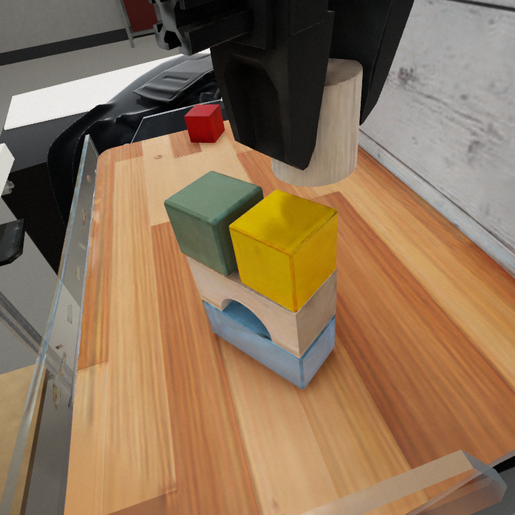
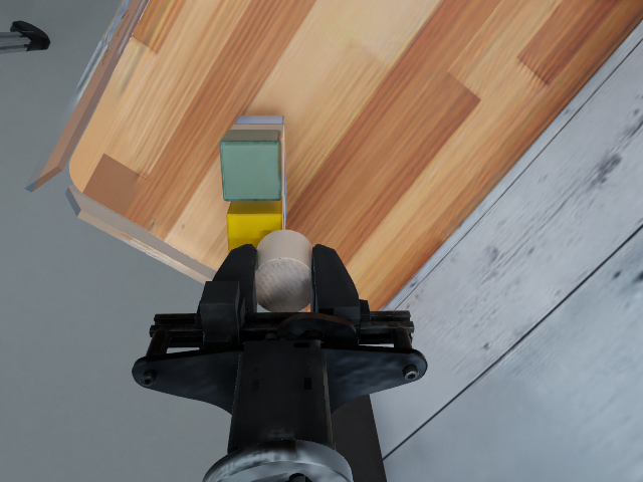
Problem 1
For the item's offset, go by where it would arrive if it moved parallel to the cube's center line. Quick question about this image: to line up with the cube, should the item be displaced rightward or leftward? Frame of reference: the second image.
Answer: It should be displaced leftward.

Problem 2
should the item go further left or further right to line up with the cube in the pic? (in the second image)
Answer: further left

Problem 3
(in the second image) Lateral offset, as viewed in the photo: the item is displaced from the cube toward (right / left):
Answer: Right

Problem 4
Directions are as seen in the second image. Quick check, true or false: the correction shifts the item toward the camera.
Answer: True

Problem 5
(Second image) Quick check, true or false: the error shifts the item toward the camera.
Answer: False
